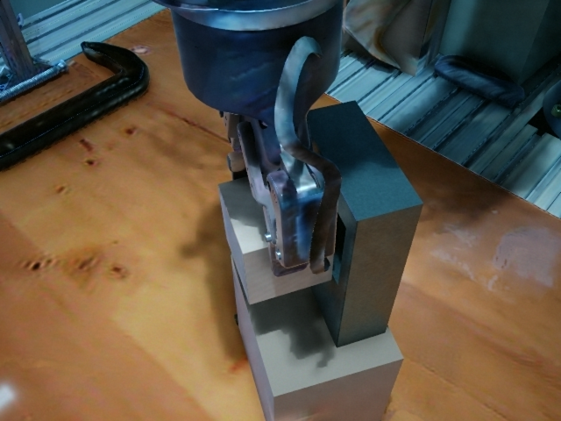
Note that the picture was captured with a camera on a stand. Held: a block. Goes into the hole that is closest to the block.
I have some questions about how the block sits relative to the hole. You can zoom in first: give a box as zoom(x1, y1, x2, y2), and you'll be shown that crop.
zoom(150, 70, 420, 340)
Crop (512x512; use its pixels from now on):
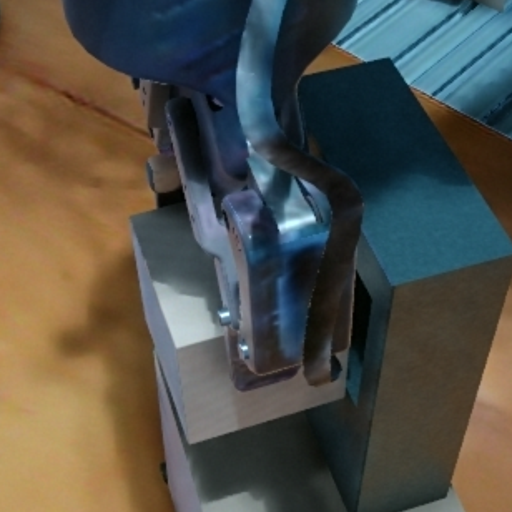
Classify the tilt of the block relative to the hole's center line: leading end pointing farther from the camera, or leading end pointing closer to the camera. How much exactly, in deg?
1° closer
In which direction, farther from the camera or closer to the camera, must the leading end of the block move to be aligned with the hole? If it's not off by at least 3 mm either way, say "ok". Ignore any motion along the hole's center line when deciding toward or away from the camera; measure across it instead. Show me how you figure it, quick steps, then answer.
Leading end at [318, 287], hole at [329, 289]
Gap along the axis ≈ 1.3 mm
Pushed straight in, it lands at [321, 286]
Its miss has a component of 7.5 px farther from the camera
Scale that way ≈ 0.77 px/mm
Offset = 7.5 / 0.77 = 9.7 mm
So: closer
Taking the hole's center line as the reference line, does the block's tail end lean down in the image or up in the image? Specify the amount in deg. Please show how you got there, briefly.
Leading end at [318, 287]
50 mm back along its center line: [183, 325]
If it were straight, that would be at [182, 322]
The difference has a component of 2.7 px down in the image
At about 2.89 px/mm, that's 2.7 / 2.89 = 0.9 mm
Its tail end leans asin(0.9 / 50) = 1° that way, so its leading end points up in the image
So: 1° down
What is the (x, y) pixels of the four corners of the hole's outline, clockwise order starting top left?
[302, 167], [372, 299], [356, 408], [296, 281]
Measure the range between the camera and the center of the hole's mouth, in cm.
36.9 cm
